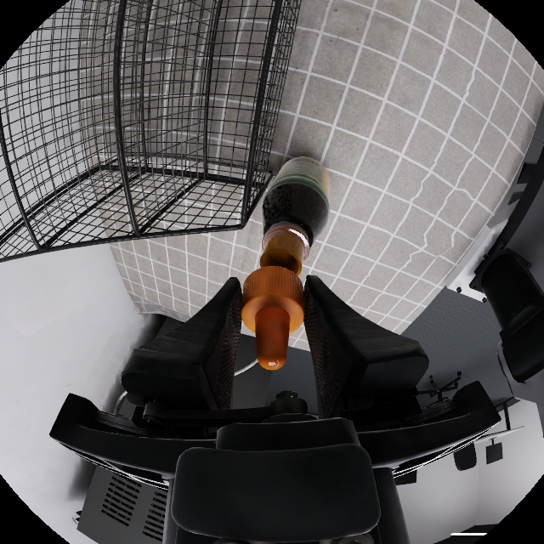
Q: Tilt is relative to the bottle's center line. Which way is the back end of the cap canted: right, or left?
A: It's canted right.
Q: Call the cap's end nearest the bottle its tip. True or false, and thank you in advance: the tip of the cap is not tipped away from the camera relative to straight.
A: False
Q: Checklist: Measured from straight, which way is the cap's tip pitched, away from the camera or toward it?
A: The tip is pitched 9° away from the camera.
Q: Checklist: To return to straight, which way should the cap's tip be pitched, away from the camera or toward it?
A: The tip should be pitched 9° toward the camera.
